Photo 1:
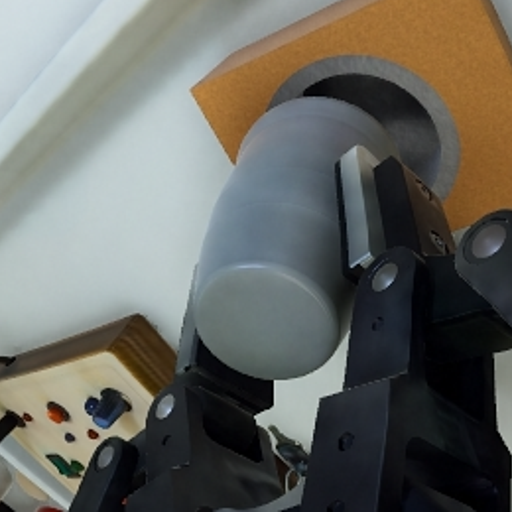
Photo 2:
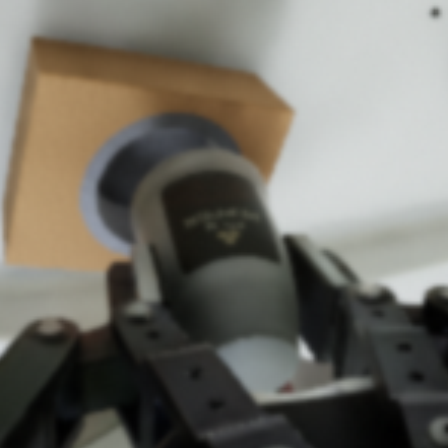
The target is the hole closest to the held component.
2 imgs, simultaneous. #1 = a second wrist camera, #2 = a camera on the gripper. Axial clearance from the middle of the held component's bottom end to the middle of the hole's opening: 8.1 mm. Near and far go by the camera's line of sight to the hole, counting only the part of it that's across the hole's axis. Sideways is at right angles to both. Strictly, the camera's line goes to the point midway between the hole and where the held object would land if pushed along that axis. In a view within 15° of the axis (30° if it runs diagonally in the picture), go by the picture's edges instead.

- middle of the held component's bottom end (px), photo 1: (319, 175)
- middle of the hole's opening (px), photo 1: (358, 151)
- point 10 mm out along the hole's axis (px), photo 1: (351, 168)
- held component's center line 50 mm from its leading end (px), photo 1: (285, 269)
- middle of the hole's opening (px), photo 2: (164, 191)
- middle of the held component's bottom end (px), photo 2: (199, 208)
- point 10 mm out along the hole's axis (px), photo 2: (172, 207)
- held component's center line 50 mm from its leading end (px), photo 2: (230, 316)
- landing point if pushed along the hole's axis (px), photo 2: (192, 195)
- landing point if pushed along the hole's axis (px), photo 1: (325, 162)
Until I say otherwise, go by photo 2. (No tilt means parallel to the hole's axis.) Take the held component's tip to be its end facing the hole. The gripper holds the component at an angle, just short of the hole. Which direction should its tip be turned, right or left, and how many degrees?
Left, 7 degrees
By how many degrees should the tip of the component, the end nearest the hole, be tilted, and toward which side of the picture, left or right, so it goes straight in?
7° to the left
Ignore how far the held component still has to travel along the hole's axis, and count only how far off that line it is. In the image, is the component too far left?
No
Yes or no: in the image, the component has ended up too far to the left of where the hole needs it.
No
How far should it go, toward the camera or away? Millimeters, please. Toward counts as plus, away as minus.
+7.1 mm
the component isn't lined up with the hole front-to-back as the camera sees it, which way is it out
back, away from the camera
